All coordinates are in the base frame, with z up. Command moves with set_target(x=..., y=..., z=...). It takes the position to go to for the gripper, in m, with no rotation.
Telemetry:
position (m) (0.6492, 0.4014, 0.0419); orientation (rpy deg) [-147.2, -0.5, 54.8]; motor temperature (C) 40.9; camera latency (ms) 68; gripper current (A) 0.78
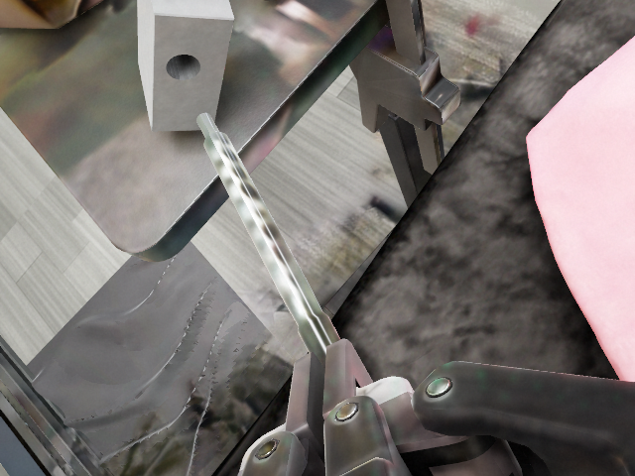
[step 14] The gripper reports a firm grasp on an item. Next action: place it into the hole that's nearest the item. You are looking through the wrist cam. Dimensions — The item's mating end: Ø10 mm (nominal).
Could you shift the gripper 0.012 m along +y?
set_target(x=0.6492, y=0.4134, z=0.0419)
